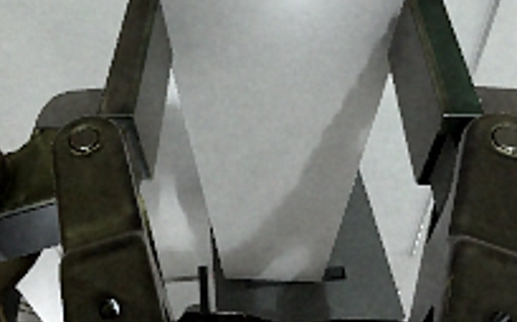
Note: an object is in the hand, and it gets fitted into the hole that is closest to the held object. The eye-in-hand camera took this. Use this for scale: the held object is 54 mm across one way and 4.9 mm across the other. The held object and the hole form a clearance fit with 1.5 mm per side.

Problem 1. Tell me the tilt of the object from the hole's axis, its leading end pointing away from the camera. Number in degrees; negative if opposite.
11.1

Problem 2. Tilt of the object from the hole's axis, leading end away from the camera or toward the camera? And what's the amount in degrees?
away, 11.1°

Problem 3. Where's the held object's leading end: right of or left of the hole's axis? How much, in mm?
left, 12.1 mm

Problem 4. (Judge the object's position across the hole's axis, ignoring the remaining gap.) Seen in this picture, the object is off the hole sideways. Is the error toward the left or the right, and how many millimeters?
Toward the left, 12.1 mm

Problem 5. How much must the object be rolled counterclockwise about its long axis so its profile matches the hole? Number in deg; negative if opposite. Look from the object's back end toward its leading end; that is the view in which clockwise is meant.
7.7

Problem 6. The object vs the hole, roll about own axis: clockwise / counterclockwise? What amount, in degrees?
clockwise, 7.7°

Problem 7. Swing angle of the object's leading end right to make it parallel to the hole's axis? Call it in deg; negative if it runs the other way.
1.3

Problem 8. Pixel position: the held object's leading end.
(272, 275)

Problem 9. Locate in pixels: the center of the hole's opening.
(294, 277)

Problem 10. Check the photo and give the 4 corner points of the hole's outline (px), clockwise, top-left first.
(243, 276), (343, 266), (346, 279), (244, 289)

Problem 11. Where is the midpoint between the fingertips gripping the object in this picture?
(279, 8)

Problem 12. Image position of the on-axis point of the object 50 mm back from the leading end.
(273, 249)

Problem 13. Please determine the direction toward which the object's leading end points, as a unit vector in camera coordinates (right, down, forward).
[0.10, 0.55, 0.83]

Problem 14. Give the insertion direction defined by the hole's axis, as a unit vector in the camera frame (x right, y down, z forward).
[0.10, 0.70, 0.70]

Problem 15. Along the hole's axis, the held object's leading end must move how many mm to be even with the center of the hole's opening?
Unclear from this far: roughly 0 to 23 mm. A closer look would help.

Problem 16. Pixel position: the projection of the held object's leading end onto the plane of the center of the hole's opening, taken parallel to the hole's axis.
(272, 276)

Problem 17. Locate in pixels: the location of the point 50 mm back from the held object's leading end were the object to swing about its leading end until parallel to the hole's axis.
(271, 230)
